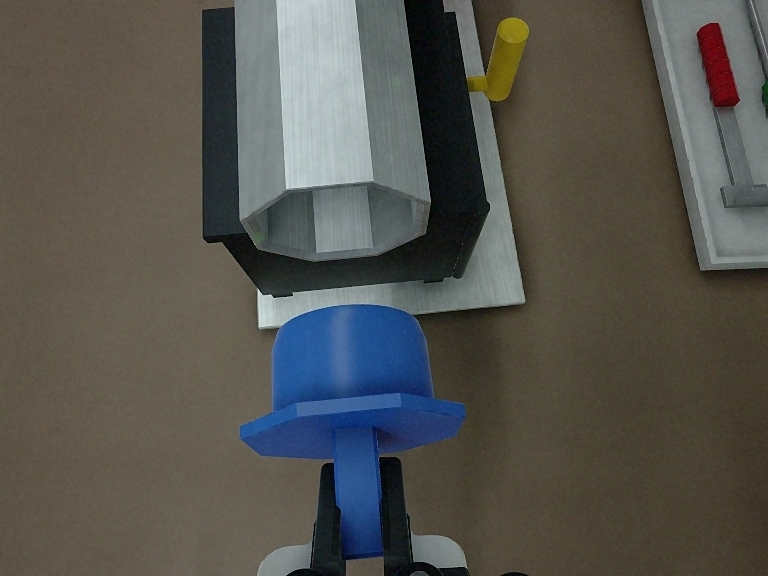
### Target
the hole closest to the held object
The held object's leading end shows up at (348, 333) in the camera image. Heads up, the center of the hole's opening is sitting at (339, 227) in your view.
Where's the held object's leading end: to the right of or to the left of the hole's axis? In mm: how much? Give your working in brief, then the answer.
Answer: Leading end at (348, 333), hole at (339, 227)
Gap along the axis ≈ 33.1 mm
Pushed straight in, it lands at (341, 238)
Its miss has a component of 1.1 px to the right
Scale that way ≈ 3.04 px/mm
Offset = 1.1 / 3.04 = 0.4 mm
Answer: 0.4 mm right

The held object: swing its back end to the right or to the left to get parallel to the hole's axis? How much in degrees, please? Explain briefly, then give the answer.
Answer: Leading end at (348, 333)
50 mm back along its center line: (361, 499)
If it were straight, that would be at (362, 499)
The difference has a component of 1.2 px to the left
At about 3.49 px/mm, that's 1.2 / 3.49 = 0.3 mm
Its back end leans asin(0.3 / 50) = 0° that way
Answer: 0°

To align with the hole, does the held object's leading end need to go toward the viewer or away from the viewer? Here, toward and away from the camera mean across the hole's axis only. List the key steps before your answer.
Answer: Leading end at (348, 333), hole at (339, 227)
Gap along the axis ≈ 33.1 mm
Pushed straight in, it lands at (341, 238)
Its miss has a component of 10.5 px away from the viewer
Scale that way ≈ 1.19 px/mm
Offset = 10.5 / 1.19 = 8.8 mm
Answer: Toward

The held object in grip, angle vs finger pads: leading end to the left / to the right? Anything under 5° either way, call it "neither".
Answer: neither

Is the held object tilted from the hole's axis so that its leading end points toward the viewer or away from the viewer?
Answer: Away
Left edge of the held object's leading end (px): (276, 339)
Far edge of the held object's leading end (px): (350, 357)
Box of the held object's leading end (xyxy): [275, 303, 420, 358]
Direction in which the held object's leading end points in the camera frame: [-0.10, -0.89, 0.44]
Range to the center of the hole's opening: 18.2 cm
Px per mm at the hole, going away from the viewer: 1.3
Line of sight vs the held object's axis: 68°
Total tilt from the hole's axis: 9°
